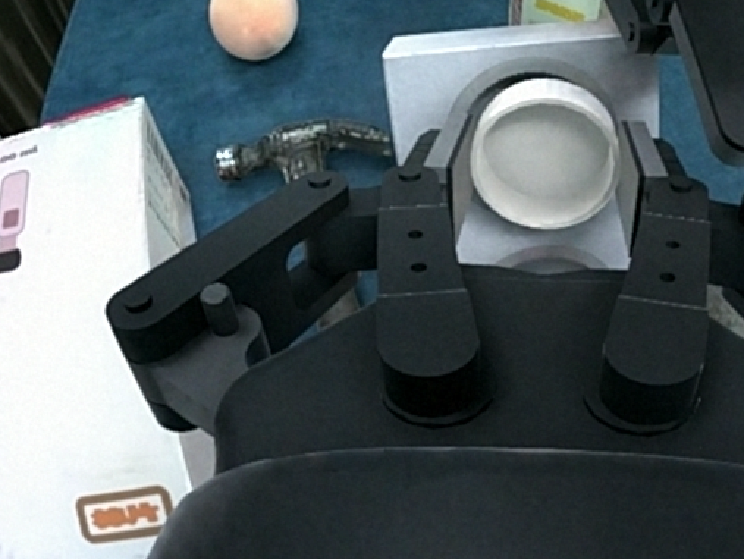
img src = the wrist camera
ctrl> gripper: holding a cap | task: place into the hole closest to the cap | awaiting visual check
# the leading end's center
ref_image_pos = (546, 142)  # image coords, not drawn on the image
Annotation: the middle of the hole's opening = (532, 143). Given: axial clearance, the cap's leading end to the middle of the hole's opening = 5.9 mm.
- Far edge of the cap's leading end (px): (566, 199)
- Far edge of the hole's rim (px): (554, 204)
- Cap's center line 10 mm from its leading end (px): (545, 157)
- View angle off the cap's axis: 26°
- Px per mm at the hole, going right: 3.3
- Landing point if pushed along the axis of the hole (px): (543, 135)

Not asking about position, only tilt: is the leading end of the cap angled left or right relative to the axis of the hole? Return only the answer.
Right

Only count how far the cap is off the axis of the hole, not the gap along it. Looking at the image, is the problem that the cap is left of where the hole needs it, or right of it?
It's right of it.

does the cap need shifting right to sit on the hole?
no

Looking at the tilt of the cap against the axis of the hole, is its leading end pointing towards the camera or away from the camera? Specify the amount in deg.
2° towards

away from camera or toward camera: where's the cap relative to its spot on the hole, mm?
toward camera, 1 mm

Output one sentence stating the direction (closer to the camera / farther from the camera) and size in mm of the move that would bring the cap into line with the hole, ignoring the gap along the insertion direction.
Move it 1 mm farther from the camera.
